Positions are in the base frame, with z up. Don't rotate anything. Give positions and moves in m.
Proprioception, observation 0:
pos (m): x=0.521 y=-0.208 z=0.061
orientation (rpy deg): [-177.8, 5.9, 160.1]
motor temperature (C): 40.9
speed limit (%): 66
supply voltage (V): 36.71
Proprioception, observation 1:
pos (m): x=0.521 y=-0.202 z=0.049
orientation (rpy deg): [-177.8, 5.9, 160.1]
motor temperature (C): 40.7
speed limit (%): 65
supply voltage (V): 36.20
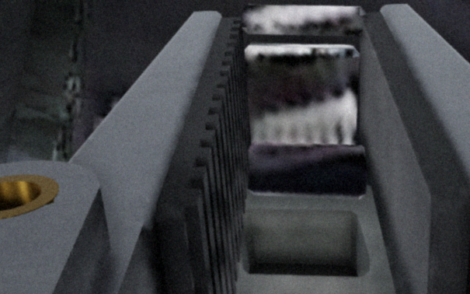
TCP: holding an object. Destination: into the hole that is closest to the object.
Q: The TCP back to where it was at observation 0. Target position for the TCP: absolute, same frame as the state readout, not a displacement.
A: x=0.521 y=-0.208 z=0.061
